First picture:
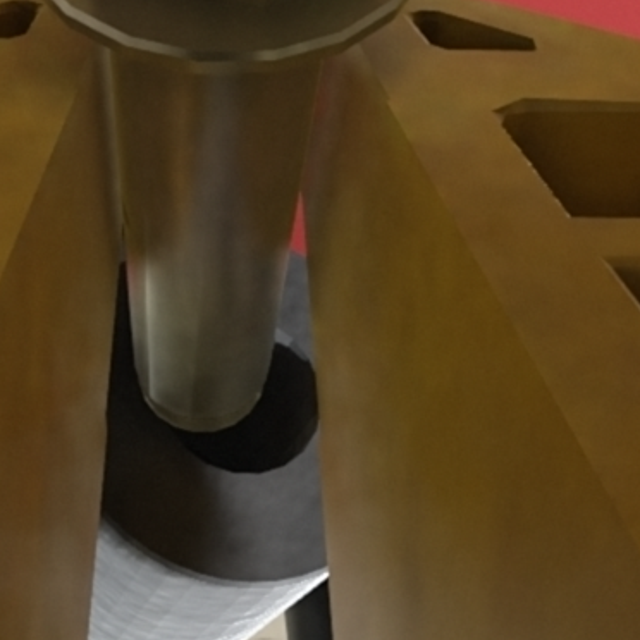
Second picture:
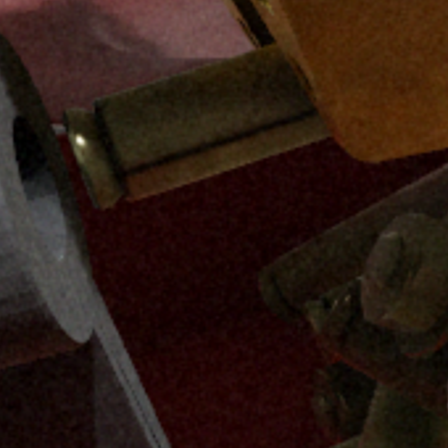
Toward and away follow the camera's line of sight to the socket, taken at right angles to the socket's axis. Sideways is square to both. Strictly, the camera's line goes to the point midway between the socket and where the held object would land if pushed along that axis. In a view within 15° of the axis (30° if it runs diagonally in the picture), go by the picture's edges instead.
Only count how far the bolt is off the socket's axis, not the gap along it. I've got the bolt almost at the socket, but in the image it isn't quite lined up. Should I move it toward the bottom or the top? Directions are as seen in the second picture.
bottom
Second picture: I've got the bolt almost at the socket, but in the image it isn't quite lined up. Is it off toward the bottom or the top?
top
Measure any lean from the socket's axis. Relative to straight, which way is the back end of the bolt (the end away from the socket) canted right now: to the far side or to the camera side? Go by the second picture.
Far side
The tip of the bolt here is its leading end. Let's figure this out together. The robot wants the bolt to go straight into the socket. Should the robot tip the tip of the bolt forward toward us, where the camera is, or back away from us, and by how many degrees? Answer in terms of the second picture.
Back away from us, 11 degrees.
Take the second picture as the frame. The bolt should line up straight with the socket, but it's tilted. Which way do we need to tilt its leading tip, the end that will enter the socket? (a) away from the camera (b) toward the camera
a
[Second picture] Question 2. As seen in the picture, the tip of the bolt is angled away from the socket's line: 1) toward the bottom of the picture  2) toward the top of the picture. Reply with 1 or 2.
1
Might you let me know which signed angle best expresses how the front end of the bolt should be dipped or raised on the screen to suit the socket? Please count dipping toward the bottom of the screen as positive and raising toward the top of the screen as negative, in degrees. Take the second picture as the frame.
-3°
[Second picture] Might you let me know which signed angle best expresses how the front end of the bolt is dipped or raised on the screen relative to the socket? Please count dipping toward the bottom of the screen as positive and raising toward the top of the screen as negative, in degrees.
+3°
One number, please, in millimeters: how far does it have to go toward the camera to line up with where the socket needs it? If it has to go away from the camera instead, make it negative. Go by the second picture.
+4.1 mm
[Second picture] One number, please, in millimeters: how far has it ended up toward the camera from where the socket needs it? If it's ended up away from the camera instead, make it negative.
-4.1 mm
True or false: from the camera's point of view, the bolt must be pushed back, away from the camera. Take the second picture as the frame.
False
